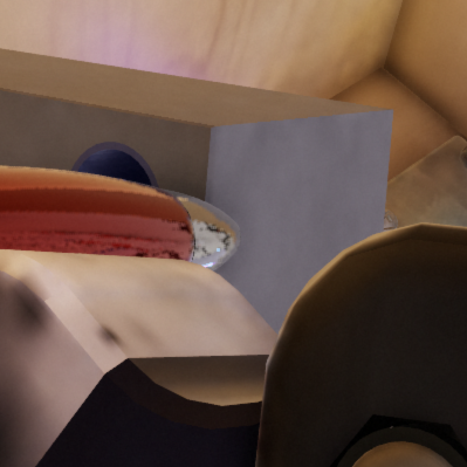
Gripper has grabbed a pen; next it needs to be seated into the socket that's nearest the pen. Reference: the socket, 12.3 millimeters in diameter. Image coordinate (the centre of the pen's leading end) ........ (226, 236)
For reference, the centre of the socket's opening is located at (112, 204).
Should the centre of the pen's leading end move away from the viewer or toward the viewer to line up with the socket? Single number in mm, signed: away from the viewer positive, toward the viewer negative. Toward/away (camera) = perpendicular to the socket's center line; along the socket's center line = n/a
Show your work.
Leading end at (226, 236), socket at (112, 204)
Gap along the axis ≈ 2.0 mm
Pushed straight in, it lands at (237, 234)
Its miss has a component of 118.6 px toward the viewer
Scale that way ≈ 7.32 px/mm
Offset = 118.6 / 7.32 = 16.2 mm
Answer: 16.2

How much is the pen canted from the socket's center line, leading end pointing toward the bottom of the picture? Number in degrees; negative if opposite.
4

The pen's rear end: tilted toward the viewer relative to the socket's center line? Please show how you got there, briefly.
Leading end at (226, 236)
30 mm back along its center line: (55, 247)
If it were straight, that would be at (24, 277)
The difference has a component of 32.8 px toward the viewer
At about 8.58 px/mm, that's 32.8 / 8.58 = 3.8 mm
Its rear end leans asin(3.8 / 30) = 7° that way, so its leading end points away from the viewer
Answer: yes

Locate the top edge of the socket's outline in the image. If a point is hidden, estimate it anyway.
(103, 149)

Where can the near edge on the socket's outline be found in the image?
(154, 196)

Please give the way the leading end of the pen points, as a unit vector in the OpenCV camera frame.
[0.49, 0.14, 0.86]

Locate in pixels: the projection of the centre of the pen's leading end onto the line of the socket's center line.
(100, 206)

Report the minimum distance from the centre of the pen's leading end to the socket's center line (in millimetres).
17.1
